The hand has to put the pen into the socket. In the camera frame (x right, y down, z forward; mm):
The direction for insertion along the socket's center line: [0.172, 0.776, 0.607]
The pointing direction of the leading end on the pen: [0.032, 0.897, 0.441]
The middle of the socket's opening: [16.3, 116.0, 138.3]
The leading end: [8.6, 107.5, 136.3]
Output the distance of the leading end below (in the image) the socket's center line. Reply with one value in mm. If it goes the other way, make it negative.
-3.7
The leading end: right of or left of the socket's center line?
left
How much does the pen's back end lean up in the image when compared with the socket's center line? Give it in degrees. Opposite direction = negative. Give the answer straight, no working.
+12
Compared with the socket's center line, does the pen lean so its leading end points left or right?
left
